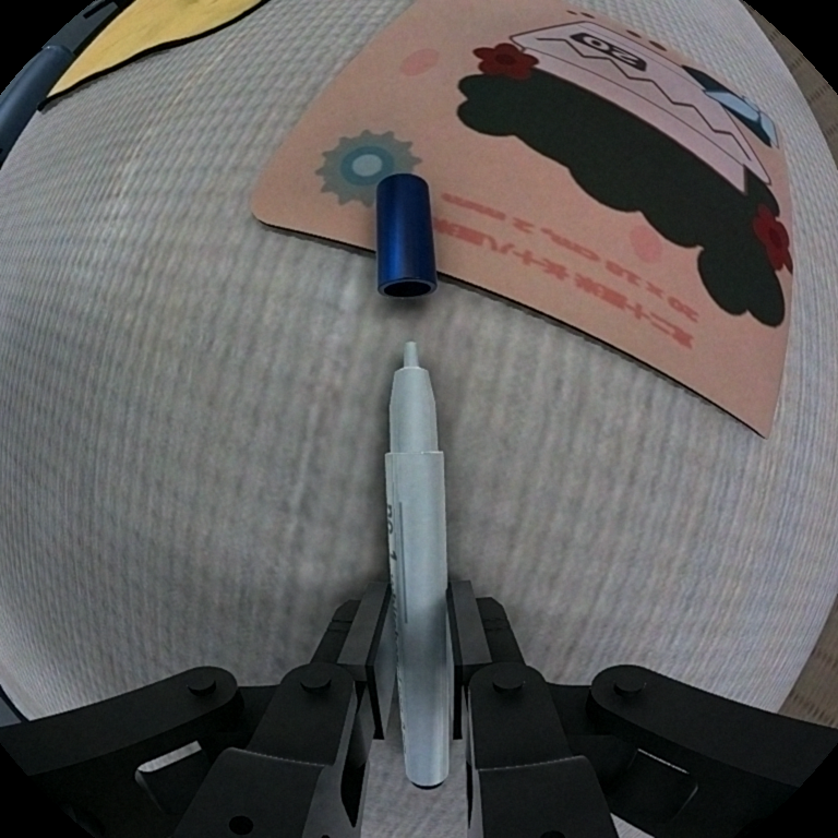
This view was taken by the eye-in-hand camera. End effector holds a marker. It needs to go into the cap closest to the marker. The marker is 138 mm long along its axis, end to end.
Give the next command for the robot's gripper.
Swing the marker's back end 5° away from the camera, pivoting on its leading end. Shift the marker 0.2 cm towards the camera. Then push it straight in.
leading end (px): x=410, y=343
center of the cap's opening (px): x=407, y=289
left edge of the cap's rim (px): x=383, y=291
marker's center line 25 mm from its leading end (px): x=414, y=446
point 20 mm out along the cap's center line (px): x=411, y=370
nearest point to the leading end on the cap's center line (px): x=410, y=341
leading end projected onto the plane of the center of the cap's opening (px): x=407, y=292
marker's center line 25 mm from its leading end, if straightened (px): x=416, y=446
